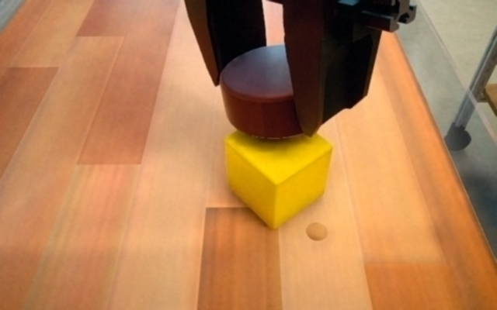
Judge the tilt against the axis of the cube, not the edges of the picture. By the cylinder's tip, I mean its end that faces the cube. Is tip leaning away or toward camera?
toward

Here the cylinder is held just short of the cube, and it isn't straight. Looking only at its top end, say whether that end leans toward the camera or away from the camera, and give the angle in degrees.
Away from the camera, 7°

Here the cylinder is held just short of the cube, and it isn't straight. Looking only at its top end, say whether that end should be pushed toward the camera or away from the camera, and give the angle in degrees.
Toward the camera, 7°

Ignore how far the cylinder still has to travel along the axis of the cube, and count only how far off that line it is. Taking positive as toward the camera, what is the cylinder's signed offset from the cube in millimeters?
-12.6 mm

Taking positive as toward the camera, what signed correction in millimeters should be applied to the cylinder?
+12.6 mm

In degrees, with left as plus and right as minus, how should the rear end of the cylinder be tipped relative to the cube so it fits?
-8°

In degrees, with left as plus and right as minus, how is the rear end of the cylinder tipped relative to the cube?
+8°

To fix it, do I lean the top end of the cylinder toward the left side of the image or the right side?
Right side
